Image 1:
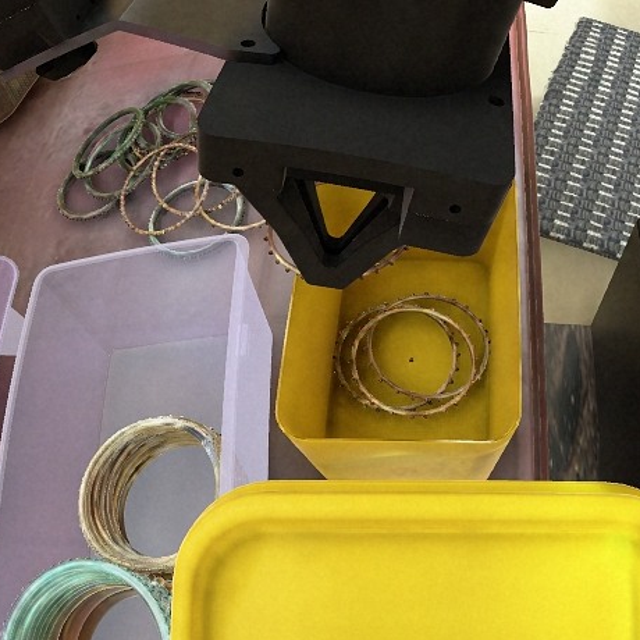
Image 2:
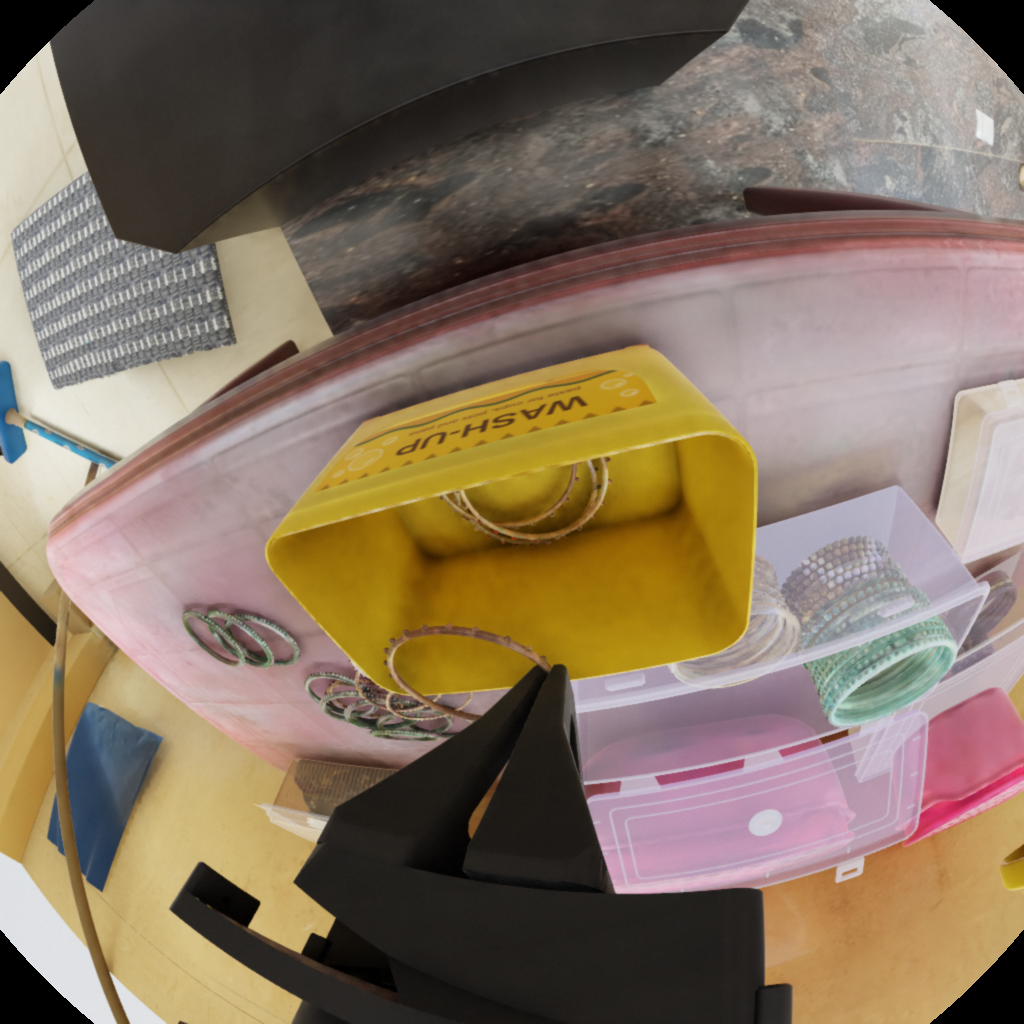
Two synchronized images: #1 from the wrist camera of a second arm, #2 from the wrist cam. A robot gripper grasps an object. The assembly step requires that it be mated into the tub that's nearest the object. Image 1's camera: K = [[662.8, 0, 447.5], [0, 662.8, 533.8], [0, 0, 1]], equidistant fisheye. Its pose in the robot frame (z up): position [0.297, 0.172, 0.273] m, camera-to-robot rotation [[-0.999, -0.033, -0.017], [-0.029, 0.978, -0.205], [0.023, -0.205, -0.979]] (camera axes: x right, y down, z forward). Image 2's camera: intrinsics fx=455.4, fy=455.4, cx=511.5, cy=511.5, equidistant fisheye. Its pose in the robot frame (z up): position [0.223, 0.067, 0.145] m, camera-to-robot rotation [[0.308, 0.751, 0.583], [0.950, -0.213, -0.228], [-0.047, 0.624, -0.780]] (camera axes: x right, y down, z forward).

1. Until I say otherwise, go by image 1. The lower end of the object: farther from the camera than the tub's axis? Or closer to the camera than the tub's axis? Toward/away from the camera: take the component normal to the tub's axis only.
farther

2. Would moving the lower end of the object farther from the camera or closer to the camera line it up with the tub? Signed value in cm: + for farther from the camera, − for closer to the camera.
-2.74

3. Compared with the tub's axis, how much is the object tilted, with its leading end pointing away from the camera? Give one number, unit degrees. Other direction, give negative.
-5

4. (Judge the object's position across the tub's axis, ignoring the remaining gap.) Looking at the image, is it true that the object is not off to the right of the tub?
Yes

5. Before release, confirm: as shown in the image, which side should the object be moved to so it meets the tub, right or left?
Right

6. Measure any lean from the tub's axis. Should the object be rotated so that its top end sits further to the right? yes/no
no

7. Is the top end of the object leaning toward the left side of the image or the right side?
Right side

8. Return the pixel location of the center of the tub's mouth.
(405, 282)

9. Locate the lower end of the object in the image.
(340, 227)

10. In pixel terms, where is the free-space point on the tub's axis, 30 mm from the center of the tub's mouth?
(402, 232)

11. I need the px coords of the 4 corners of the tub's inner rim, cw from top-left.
(317, 162), (513, 165), (517, 445), (276, 438)

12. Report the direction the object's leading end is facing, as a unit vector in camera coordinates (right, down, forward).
[-0.07, 0.29, 0.95]

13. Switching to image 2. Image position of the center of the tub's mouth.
(518, 607)

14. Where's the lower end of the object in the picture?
(472, 678)

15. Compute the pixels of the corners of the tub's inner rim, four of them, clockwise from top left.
(253, 542), (752, 420), (741, 644), (391, 696)

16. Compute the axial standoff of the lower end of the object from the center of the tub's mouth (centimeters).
0.40 cm

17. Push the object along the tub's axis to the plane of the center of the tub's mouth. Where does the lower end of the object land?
(473, 667)

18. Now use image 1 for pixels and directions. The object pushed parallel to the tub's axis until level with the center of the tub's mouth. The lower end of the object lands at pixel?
(341, 233)
